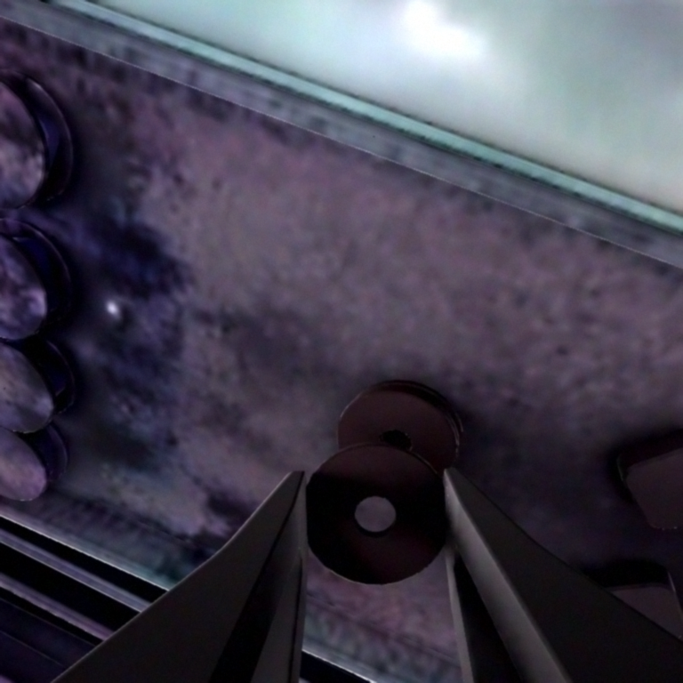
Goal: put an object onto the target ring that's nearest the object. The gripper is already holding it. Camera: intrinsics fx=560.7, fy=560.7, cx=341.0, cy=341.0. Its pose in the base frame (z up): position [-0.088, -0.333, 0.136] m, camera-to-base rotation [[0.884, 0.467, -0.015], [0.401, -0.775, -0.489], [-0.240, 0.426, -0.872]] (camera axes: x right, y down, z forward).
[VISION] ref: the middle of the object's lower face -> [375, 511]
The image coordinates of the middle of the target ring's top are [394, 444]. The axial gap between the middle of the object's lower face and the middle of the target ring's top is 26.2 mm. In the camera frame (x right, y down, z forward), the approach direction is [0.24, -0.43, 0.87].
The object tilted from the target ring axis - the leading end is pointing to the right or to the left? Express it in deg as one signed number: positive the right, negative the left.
-8
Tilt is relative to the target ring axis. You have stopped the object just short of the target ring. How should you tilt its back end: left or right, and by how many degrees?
Left, 8°
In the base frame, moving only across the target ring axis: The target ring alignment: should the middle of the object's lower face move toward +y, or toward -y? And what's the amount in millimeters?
2.2 mm -y
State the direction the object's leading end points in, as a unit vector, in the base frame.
[-0.04, -0.36, -0.93]
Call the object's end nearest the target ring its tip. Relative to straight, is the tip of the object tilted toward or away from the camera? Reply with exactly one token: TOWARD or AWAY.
AWAY
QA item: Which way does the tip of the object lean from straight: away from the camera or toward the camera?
The tip leans 20° away from the camera.
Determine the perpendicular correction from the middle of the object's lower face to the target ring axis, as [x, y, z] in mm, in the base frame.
[0.9, -2.2, 0.0]
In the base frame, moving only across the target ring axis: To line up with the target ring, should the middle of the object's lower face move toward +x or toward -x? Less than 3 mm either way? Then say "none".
none
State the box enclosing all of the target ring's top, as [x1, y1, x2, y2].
[336, 392, 456, 492]
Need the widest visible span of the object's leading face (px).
148
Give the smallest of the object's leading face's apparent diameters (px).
139
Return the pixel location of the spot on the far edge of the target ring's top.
[382, 489]
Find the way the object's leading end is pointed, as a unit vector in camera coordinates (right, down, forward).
[0.04, -0.14, 0.99]
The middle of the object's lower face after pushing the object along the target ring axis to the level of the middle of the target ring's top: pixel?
[395, 436]
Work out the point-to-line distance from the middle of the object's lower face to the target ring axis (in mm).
2.4
